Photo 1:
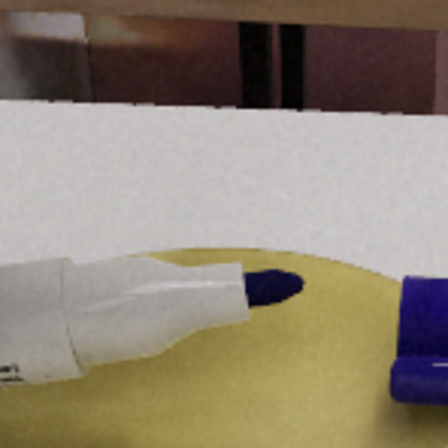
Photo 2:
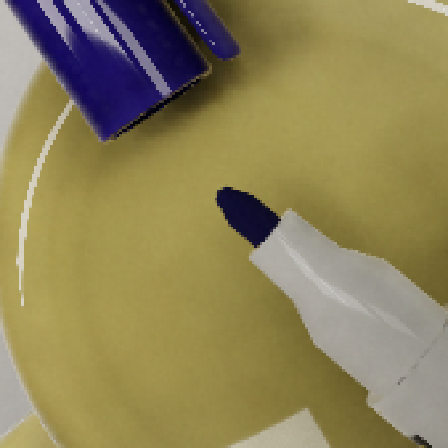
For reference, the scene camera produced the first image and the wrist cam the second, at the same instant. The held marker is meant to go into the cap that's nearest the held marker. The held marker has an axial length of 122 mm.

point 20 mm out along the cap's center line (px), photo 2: [255, 246]

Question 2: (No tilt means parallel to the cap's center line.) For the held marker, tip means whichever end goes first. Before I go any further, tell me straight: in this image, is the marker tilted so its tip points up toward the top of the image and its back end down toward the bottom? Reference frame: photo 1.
Yes

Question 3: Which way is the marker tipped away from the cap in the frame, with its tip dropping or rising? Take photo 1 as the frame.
rising
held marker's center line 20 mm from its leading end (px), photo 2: [353, 304]
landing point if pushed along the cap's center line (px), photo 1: [399, 286]
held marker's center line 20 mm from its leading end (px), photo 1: [145, 305]
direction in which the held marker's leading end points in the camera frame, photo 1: [0.99, -0.15, 0.06]
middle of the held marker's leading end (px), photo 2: [217, 190]
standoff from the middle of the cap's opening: 11.8 mm
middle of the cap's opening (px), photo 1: [400, 335]

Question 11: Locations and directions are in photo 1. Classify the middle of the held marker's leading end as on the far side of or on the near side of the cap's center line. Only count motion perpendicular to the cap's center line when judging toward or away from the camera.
near side

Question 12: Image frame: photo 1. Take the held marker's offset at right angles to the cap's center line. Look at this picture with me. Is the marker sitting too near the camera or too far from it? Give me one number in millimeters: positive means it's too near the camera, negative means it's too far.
+7.3 mm

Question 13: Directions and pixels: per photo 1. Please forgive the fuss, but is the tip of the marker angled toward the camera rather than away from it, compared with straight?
No

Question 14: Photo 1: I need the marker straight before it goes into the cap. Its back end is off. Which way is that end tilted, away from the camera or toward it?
Toward the camera.
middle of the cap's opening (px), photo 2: [158, 107]
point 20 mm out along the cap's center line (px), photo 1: [249, 327]
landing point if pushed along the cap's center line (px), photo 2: [156, 103]
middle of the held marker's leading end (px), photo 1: [305, 281]
